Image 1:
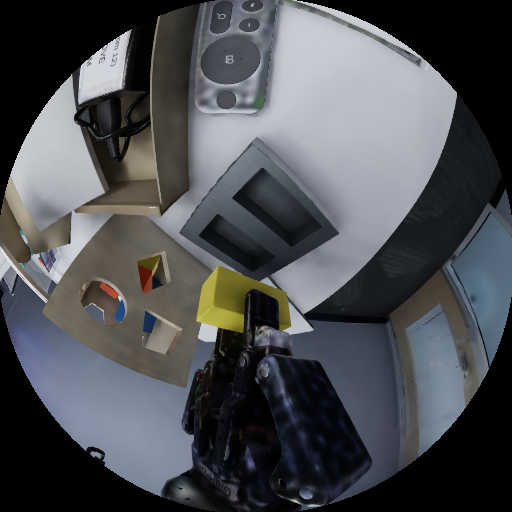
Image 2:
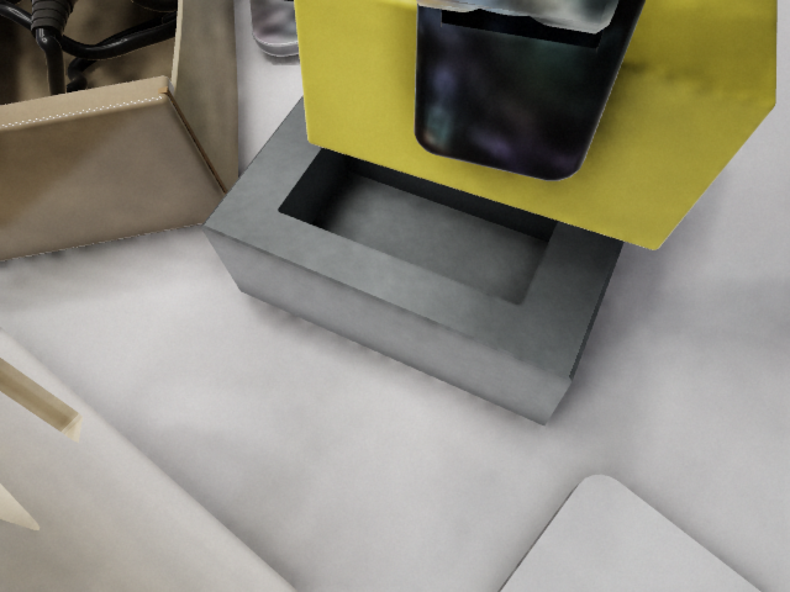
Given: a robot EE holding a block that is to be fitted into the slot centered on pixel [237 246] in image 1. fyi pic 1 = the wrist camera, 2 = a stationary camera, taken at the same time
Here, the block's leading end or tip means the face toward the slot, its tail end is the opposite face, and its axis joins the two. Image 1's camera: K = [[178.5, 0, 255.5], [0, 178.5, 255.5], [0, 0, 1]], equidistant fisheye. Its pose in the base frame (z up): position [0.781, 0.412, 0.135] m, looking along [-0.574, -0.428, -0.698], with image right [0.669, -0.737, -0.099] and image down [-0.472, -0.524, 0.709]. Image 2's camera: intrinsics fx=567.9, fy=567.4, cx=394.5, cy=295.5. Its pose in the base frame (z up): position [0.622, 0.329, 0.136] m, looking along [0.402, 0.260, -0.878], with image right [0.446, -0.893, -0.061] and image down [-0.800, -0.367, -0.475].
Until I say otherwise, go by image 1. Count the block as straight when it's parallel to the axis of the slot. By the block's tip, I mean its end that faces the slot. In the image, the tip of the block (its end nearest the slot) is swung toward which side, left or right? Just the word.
left
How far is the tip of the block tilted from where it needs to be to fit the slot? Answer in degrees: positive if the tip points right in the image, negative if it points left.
-7°
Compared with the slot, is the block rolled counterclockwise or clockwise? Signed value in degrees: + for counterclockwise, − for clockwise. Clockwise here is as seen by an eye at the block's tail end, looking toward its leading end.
+7
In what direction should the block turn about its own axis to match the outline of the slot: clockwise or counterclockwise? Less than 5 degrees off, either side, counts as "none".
Clockwise
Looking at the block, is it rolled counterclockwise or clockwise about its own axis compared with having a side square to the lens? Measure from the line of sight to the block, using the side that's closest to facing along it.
Clockwise
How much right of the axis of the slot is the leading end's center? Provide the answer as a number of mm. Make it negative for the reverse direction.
+12.8
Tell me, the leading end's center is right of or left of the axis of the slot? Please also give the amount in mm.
Right, 12.8 mm
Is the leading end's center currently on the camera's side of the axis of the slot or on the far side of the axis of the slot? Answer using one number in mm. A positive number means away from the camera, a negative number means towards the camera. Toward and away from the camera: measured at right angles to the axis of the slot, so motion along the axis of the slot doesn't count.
+11.0
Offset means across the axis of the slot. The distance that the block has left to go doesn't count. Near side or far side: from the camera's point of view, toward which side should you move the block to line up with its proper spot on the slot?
Near side
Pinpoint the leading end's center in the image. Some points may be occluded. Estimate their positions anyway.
(245, 289)
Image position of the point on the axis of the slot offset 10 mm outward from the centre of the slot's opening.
(235, 255)
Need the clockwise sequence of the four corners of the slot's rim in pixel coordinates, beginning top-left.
(217, 213), (276, 257), (252, 272), (198, 235)
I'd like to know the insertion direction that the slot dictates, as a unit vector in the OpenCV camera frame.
[0.10, -0.71, 0.70]
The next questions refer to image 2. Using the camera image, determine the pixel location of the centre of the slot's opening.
(419, 206)
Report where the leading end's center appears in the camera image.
(496, 137)
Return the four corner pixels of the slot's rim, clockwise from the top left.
(338, 124), (566, 201), (520, 306), (276, 211)
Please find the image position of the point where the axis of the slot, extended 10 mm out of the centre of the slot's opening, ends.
(418, 177)
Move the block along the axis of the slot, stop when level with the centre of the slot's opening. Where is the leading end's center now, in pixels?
(482, 240)
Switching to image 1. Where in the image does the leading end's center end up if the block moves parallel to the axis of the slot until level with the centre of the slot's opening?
(250, 258)
